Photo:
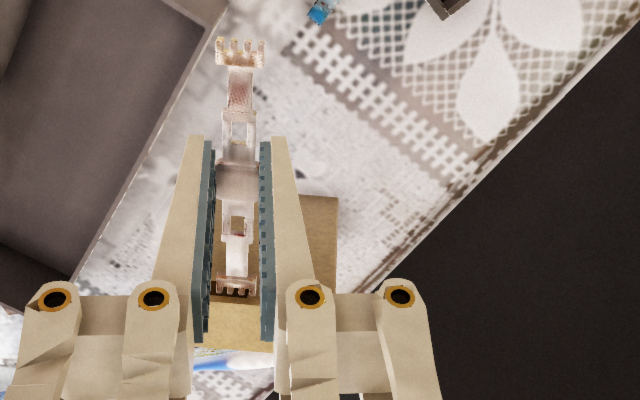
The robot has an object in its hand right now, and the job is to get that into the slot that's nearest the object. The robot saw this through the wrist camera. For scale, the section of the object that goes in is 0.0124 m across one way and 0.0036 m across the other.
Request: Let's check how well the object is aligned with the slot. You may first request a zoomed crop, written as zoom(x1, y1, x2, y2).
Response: zoom(160, 140, 340, 320)
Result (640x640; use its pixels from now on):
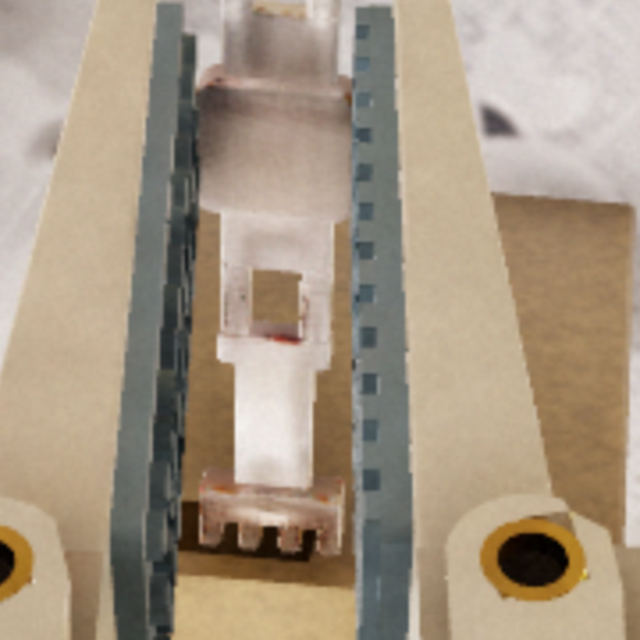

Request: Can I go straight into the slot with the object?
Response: No. Move the object 4.0 mm left and 2.4 mm away from the camera. Then slide it straight in.

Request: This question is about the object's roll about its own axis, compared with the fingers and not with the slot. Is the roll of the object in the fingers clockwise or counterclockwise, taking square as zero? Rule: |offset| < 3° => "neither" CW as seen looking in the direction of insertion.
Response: Clockwise

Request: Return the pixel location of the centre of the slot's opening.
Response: (226, 529)

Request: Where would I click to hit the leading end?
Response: (271, 540)

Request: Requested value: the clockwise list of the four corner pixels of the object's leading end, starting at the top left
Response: (206, 522), (342, 534), (337, 558), (199, 546)

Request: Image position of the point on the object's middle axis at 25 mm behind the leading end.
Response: (275, 307)

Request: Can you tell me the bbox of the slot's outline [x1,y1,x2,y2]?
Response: [129, 497, 320, 562]

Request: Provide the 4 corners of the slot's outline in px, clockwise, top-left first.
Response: (145, 497), (320, 511), (309, 562), (129, 547)

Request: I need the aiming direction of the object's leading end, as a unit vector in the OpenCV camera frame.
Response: [-0.08, 0.86, 0.51]

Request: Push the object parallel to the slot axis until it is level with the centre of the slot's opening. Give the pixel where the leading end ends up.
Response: (271, 545)

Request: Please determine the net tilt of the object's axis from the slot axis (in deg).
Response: 0
